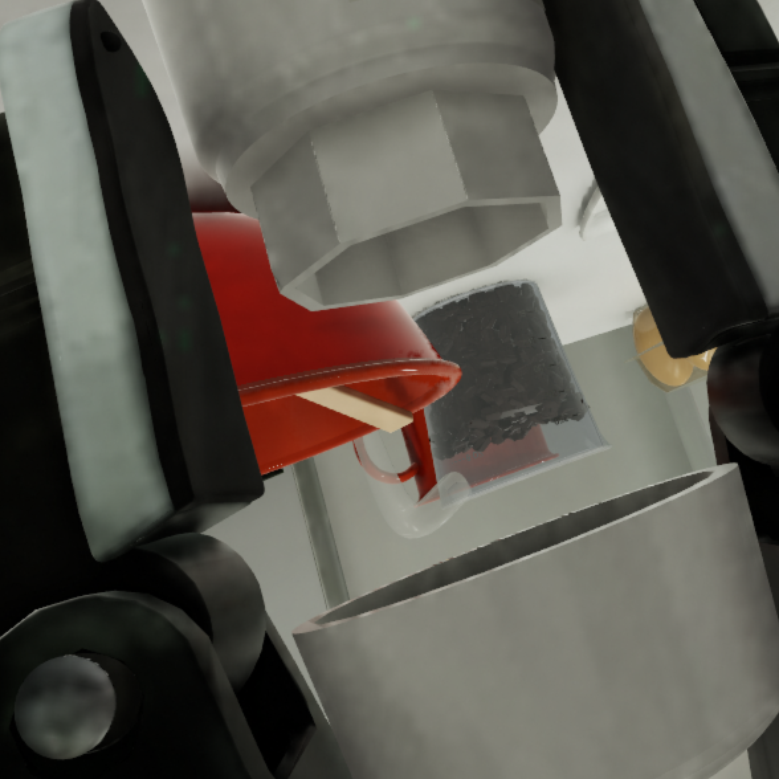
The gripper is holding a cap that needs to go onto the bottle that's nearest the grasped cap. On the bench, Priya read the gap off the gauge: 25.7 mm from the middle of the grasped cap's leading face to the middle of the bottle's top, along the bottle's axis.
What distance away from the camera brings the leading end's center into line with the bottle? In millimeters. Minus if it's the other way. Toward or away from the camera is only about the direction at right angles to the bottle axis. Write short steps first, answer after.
Leading end at [519, 542], bottle at [430, 256]
Gap along the axis ≈ 25.7 mm
Pushed straight on, it lands at [417, 215]
Its miss has a component of 42.3 px closer to the camera
Scale that way ≈ 3.12 px/mm
Offset = 42.3 / 3.12 = 13.6 mm
=> 13.6
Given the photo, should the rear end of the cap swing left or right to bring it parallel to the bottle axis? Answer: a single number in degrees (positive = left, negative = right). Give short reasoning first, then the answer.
Leading end at [519, 542]
10 mm back along its center line: [567, 690]
If it were straight, that would be at [566, 691]
The difference has a component of 1.3 px right
At about 14.8 px/mm, that's 1.3 / 14.8 = 0.1 mm
Its rear end leans asin(0.1 / 10) = 1° that way, so its leading end points left
=> 1
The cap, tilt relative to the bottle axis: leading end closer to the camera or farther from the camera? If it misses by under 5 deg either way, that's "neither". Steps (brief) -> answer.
Leading end at [519, 542]
10 mm back along its center line: [567, 690]
If it were straight, that would be at [566, 691]
The difference has a component of 0.0 px farther from the camera
At about 3.16 px/mm, that's 0.0 / 3.16 = 0.0 mm
Its rear end leans asin(0.0 / 10) = 0° that way
=> neither
